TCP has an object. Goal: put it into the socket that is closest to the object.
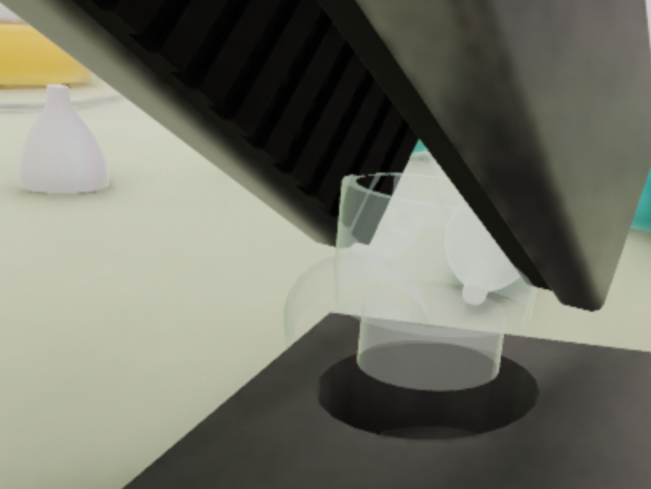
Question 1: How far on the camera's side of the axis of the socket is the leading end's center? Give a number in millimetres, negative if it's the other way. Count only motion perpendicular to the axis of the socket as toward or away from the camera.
0
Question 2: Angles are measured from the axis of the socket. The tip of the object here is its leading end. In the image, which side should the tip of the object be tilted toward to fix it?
Right
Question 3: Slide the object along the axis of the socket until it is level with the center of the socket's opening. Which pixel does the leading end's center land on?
(428, 385)
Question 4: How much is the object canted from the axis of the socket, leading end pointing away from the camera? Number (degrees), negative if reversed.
-3.7
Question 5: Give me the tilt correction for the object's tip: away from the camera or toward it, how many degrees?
Away from the camera, 3.7°
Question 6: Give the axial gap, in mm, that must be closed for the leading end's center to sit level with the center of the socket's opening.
2 mm
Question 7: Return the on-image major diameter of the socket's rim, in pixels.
224 px
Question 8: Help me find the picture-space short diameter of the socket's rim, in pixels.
97 px
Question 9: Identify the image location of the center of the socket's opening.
(431, 385)
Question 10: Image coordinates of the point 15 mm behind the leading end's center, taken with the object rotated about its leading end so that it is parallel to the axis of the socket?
(436, 222)
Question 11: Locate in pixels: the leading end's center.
(429, 363)
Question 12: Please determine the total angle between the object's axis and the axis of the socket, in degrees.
4.9°
